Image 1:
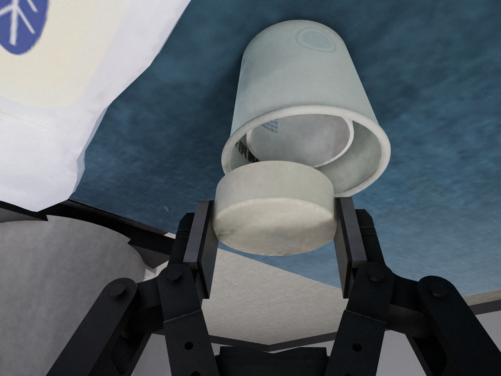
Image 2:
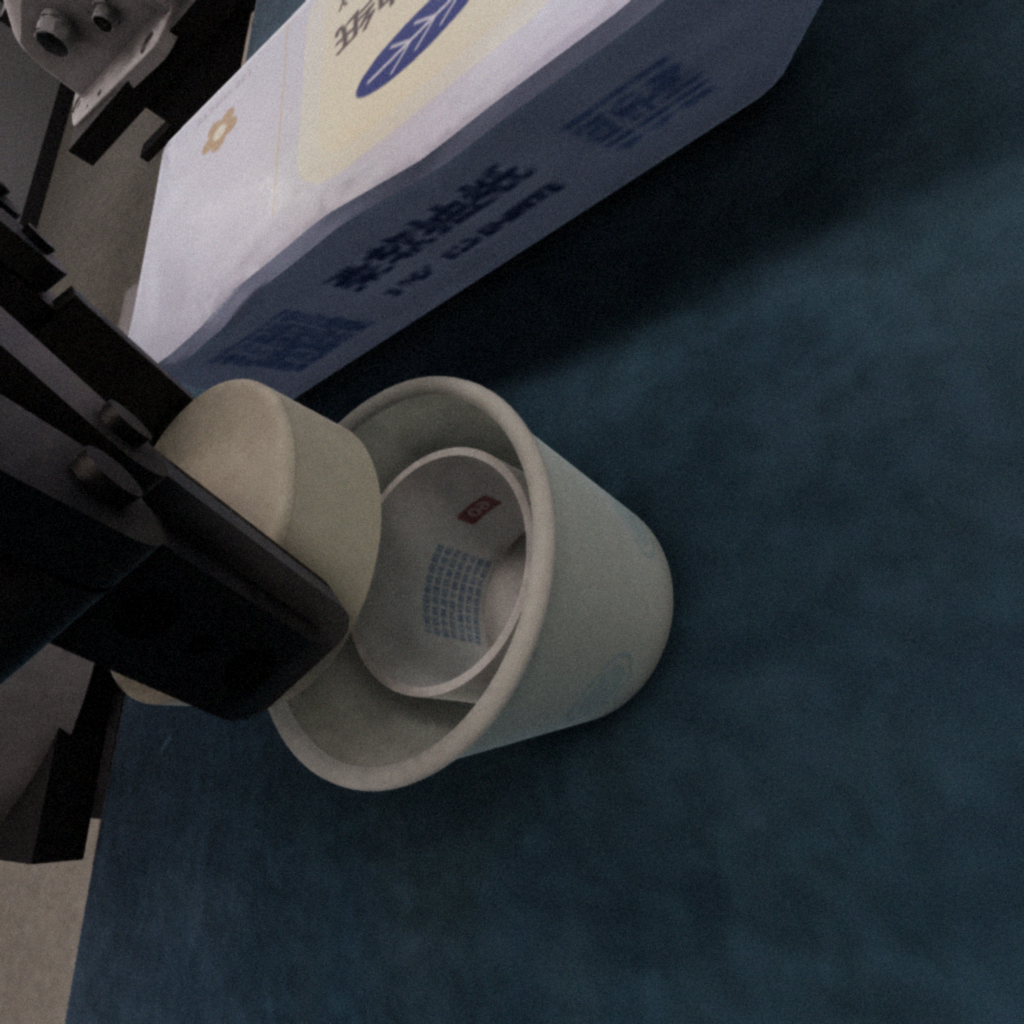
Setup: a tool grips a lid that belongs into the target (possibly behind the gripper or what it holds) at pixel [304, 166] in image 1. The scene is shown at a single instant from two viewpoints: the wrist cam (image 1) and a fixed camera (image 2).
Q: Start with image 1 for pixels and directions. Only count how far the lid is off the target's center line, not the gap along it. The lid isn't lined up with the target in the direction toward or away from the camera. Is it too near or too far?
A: Too far

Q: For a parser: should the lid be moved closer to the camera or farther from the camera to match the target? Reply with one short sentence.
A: It should be moved closer to the camera.

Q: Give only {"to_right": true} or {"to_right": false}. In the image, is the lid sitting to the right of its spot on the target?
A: {"to_right": false}

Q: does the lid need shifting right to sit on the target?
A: yes

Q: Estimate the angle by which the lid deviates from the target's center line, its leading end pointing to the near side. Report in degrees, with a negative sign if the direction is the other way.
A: -1
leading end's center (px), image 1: (274, 194)
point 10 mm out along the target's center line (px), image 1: (305, 186)
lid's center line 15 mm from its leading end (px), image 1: (274, 223)
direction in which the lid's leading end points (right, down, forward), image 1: [0.03, -0.85, 0.53]
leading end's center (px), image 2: (282, 558)
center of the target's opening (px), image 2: (376, 567)
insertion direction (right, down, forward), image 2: [0.61, 0.27, 0.75]
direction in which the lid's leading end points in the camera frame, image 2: [0.61, 0.28, 0.74]
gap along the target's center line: 7.9 mm
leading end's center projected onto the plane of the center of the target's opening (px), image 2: (317, 567)
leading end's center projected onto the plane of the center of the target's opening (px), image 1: (274, 179)

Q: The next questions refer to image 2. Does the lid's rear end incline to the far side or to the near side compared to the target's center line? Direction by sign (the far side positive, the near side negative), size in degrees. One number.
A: 0
